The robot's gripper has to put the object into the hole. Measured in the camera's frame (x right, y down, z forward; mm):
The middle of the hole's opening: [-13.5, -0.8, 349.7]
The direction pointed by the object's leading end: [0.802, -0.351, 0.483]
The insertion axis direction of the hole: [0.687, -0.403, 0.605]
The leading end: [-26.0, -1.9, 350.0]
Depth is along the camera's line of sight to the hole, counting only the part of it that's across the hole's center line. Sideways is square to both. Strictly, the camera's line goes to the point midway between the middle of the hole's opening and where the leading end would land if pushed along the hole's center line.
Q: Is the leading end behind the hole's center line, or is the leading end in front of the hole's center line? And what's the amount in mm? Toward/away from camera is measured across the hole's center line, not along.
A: behind, 6.7 mm
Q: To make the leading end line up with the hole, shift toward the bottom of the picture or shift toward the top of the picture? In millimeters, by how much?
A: down, 7.0 mm
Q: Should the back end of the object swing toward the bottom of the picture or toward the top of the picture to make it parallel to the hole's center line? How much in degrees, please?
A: down, 6°
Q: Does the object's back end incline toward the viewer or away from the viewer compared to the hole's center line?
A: away
